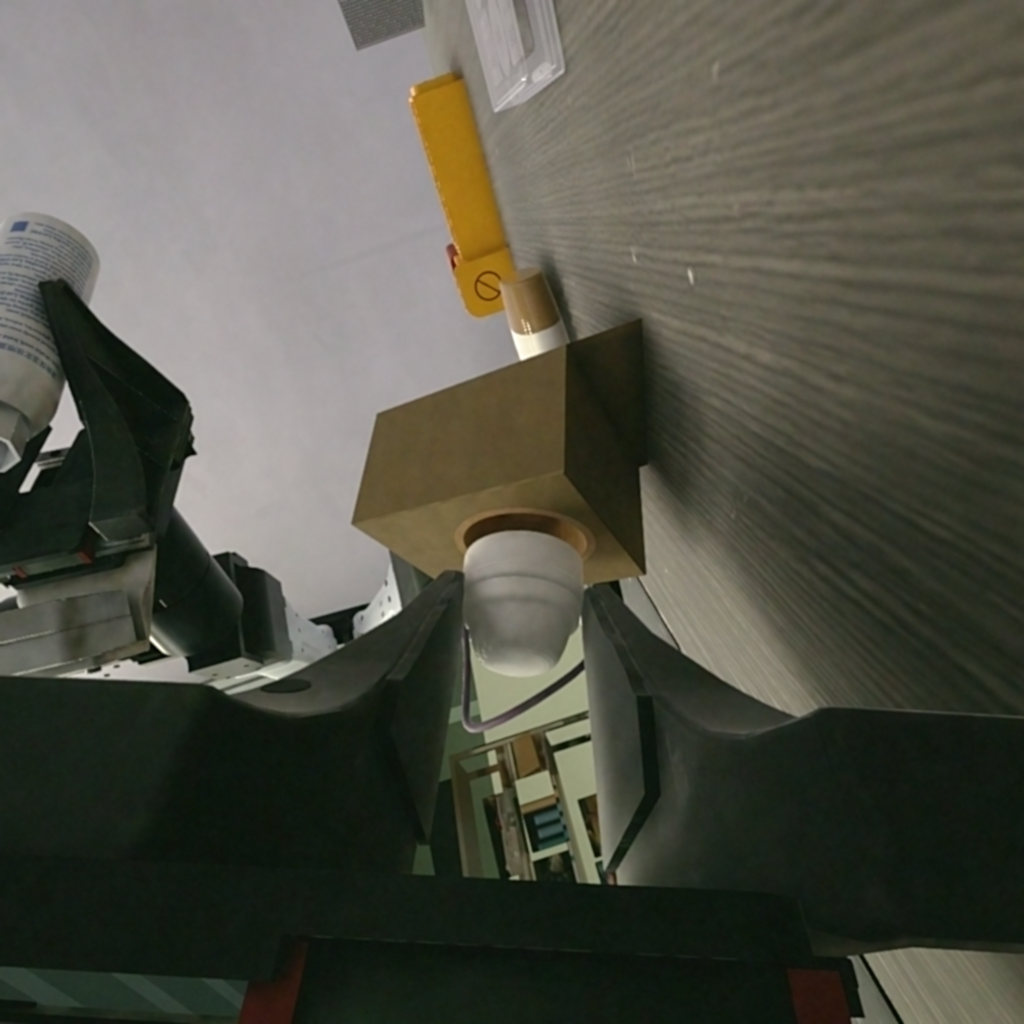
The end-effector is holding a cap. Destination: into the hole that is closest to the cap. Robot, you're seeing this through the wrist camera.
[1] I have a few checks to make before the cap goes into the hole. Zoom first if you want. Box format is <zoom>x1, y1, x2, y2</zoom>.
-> <zoom>360, 420, 630, 690</zoom>
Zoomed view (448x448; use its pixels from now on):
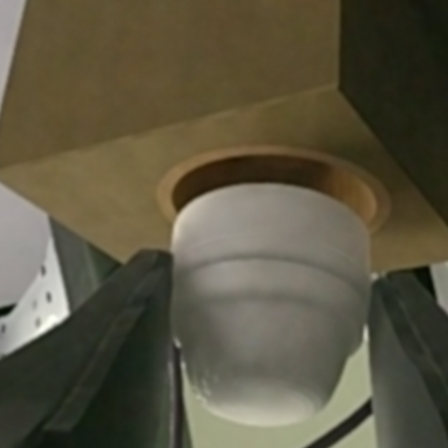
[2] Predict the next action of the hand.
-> Swing the cap's rear end 6.7° further from the camera, pivoting on its leading end. Shift the cap 3 mm further from the camera. Then push it straight in.
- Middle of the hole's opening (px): (273, 205)
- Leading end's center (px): (271, 239)
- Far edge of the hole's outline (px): (270, 248)
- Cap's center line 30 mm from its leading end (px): (261, 405)
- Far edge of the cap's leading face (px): (268, 286)
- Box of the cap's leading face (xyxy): [174, 182, 369, 287]
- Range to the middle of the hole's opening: 16.7 cm
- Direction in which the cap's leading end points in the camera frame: [0.07, -0.79, 0.60]
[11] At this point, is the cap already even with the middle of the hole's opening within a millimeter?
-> No
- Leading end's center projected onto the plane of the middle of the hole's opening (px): (273, 196)
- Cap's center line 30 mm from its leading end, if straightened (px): (262, 413)
